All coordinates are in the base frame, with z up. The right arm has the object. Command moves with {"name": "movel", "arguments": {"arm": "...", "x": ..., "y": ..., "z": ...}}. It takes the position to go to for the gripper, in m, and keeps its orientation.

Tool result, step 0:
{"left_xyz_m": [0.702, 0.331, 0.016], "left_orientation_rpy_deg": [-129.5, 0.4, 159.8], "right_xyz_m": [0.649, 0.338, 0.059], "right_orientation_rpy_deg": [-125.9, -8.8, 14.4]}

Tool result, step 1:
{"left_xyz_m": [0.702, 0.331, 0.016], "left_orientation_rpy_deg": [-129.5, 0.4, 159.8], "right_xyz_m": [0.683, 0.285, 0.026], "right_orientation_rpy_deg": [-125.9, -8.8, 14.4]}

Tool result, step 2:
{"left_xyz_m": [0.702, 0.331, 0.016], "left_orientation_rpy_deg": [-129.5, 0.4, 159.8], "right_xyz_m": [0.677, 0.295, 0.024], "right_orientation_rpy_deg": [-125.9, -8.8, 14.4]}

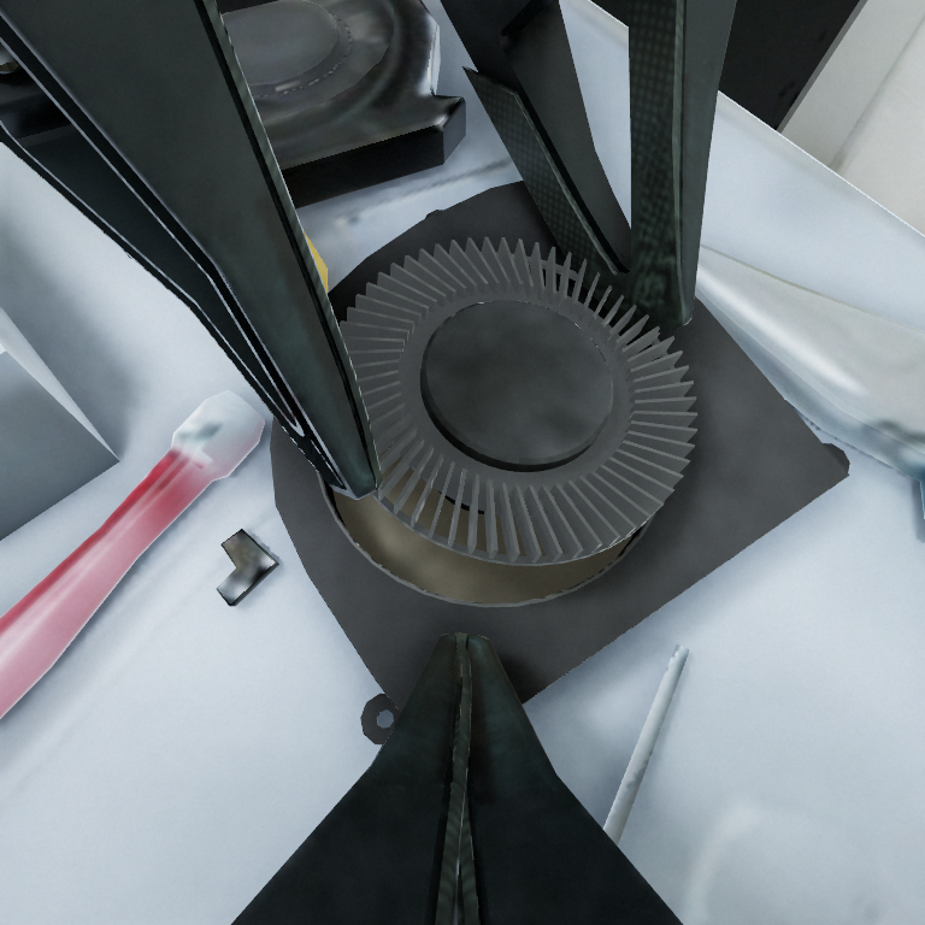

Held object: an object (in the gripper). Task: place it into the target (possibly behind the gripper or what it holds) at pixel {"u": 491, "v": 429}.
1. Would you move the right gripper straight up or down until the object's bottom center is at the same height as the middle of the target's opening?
{"name": "movel", "arguments": {"arm": "right", "x": 0.677, "y": 0.295, "z": 0.016}}
